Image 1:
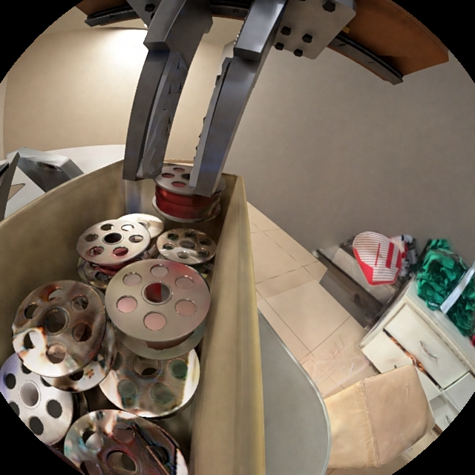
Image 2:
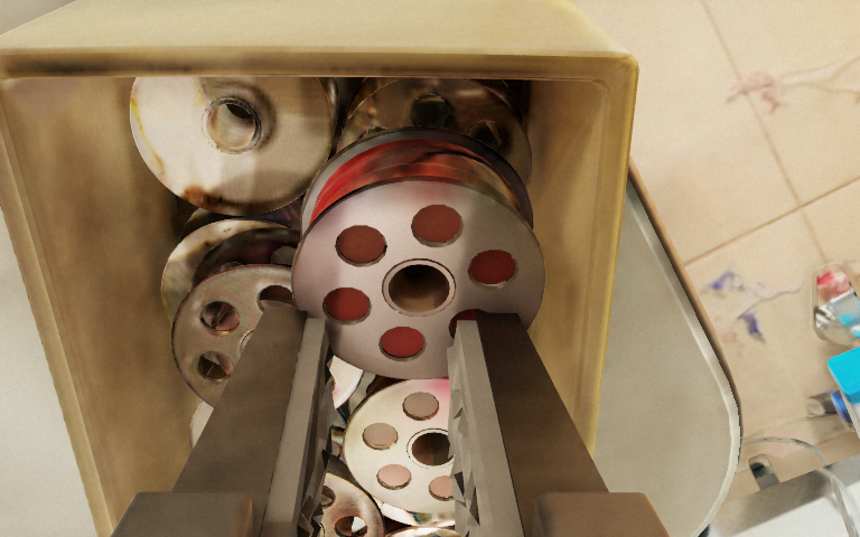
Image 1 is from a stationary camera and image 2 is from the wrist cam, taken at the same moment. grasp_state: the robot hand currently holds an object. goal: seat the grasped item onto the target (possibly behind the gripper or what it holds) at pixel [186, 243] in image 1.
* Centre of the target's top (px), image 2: x=433, y=170
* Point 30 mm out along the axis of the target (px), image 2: x=435, y=291
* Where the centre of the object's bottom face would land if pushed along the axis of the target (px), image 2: x=418, y=165
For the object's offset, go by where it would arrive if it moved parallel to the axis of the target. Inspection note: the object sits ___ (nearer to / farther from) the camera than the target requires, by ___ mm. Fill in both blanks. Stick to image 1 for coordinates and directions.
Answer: Farther from, 1 mm
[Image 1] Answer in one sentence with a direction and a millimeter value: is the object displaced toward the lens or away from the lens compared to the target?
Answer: It is displaced 1 mm away from the lens.
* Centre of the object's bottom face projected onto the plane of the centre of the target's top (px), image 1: x=182, y=241
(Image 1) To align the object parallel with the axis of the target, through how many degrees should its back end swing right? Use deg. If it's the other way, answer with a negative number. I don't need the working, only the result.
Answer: 0
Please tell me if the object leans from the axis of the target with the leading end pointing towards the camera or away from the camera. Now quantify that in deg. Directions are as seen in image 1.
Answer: 6° away
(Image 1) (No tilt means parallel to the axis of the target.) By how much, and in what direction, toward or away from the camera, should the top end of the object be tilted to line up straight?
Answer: 6° away from the camera
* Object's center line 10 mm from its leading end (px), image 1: x=189, y=179
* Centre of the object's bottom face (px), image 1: x=186, y=203
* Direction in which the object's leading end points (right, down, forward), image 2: [-0.03, -0.60, 0.80]
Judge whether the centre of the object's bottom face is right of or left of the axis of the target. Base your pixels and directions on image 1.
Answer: Left
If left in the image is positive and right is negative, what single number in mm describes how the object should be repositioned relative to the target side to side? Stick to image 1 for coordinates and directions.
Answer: -2 mm
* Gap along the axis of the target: 18 mm
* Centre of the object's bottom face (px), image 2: x=417, y=228
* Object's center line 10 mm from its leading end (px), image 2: x=418, y=282
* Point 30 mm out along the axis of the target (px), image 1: x=195, y=173
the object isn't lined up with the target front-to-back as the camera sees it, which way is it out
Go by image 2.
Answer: forward, toward the camera
